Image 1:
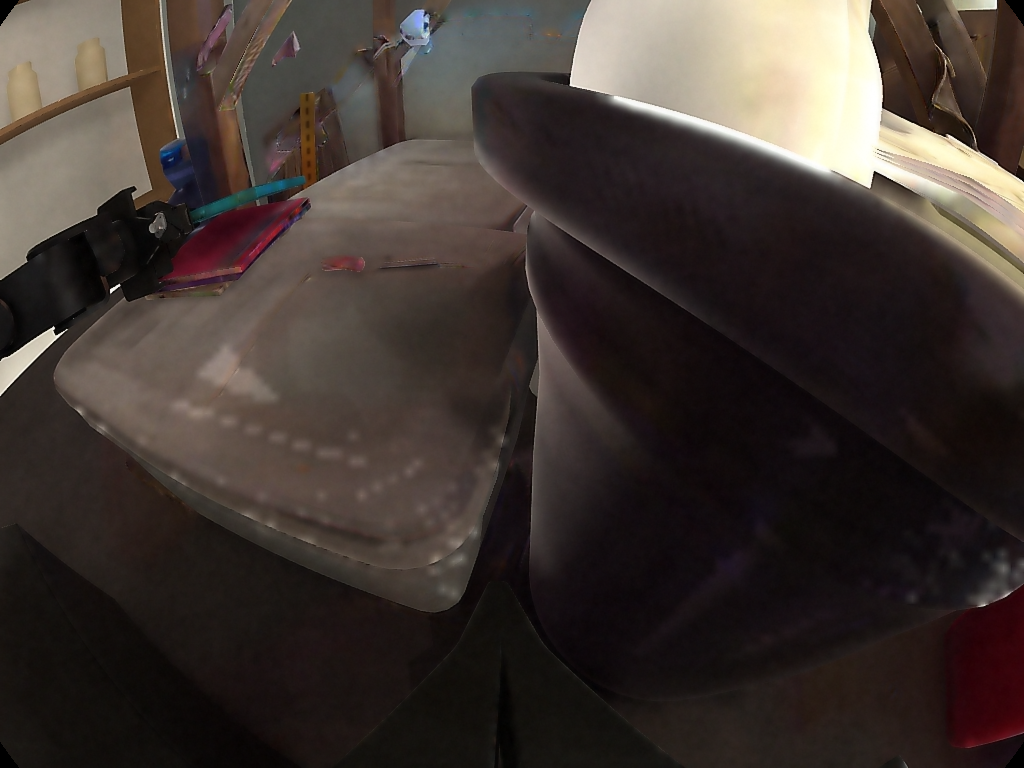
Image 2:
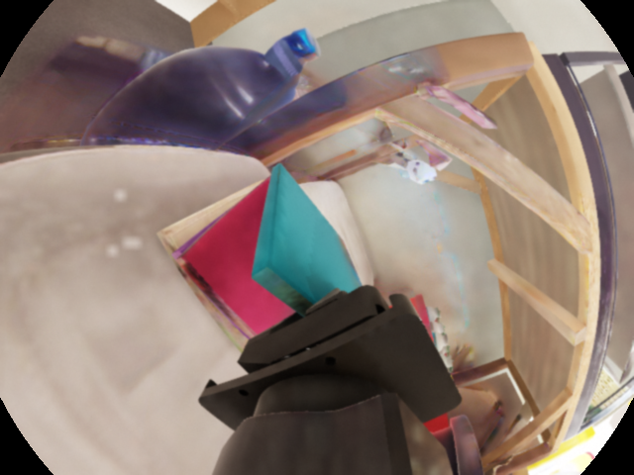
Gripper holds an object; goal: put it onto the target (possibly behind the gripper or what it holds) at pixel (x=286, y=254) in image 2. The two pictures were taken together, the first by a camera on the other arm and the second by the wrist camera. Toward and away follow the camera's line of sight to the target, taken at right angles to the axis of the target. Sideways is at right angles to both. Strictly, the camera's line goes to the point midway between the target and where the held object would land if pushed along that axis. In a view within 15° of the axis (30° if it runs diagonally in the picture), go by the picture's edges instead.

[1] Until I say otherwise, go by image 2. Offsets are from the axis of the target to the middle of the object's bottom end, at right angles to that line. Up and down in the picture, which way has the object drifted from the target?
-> Down

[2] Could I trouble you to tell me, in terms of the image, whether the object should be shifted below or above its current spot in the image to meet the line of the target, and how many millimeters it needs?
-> Above, 9 mm

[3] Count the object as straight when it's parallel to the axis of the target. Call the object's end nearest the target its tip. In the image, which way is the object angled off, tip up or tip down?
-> Tip down

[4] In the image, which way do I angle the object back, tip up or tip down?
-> Tip up

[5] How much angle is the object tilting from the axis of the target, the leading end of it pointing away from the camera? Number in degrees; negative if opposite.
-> -6

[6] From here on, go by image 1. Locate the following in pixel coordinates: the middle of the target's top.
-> (229, 233)

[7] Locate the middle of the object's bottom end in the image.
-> (226, 211)

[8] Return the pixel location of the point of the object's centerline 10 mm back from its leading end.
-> (224, 203)

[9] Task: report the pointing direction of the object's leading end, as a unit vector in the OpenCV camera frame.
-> [0.13, 0.84, 0.53]

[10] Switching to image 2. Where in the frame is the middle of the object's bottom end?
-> (317, 253)

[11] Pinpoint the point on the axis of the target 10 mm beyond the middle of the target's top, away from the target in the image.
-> (294, 251)

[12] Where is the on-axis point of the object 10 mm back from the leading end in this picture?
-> (325, 248)

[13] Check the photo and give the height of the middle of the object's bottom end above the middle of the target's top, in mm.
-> 33 mm

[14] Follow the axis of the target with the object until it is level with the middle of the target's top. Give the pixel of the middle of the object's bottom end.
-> (288, 262)

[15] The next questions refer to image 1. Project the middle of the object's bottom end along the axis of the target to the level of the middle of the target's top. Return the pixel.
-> (232, 234)

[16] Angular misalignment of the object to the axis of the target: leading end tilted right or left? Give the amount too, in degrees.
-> Right, 1 degree
